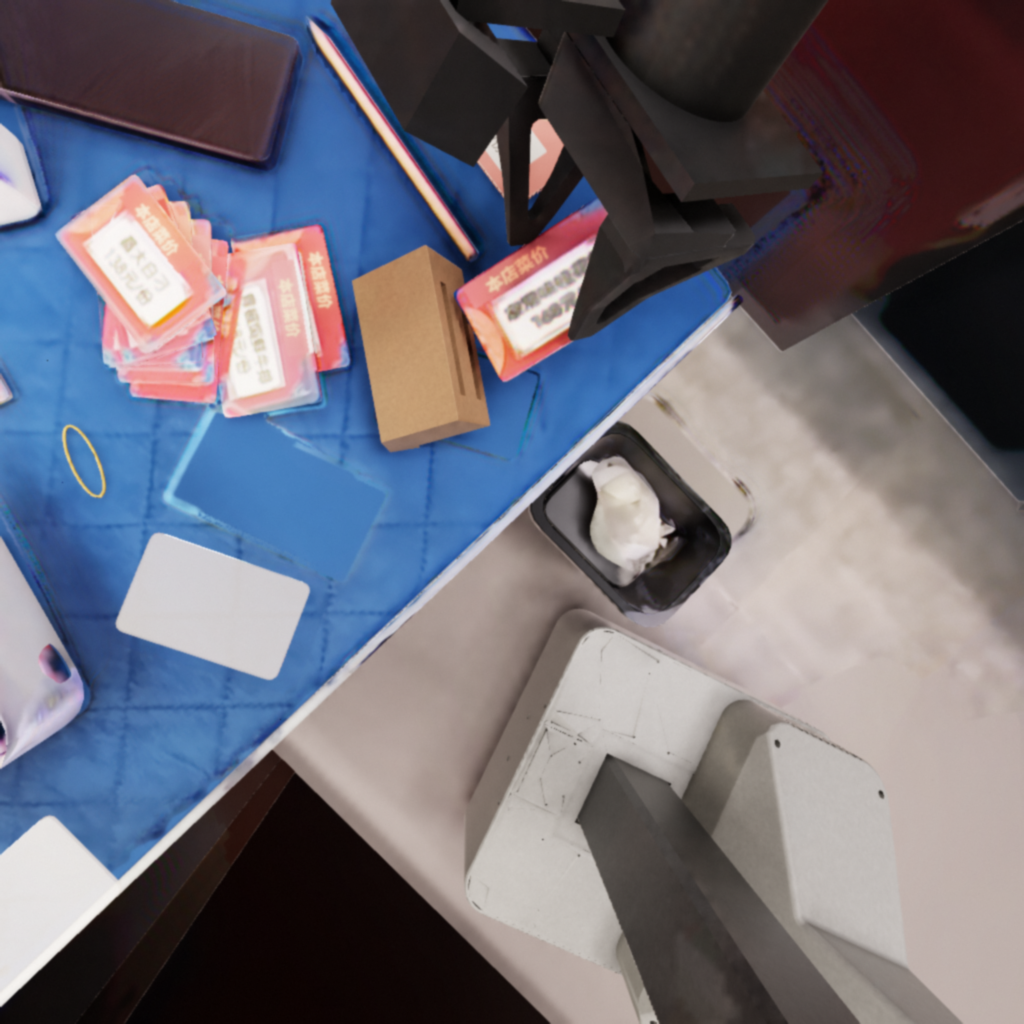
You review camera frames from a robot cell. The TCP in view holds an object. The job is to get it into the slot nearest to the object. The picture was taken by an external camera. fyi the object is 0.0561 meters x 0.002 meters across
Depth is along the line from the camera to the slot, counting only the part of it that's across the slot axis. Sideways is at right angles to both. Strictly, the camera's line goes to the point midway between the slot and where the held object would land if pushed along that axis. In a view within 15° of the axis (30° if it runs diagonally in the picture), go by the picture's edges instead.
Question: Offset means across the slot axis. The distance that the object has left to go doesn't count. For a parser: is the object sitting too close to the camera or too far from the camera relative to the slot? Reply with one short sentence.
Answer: It is too far from the camera.

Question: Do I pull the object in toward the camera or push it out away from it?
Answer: Pull it in toward the camera, 3 mm.

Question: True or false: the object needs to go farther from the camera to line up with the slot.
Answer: False

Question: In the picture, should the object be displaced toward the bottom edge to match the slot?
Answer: No

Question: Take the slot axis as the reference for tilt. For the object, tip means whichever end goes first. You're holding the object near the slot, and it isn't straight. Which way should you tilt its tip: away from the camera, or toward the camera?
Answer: away

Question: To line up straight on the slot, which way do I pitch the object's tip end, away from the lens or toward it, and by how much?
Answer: Away from the lens, 22°

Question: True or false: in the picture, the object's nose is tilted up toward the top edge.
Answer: False

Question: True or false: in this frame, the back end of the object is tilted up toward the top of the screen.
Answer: True
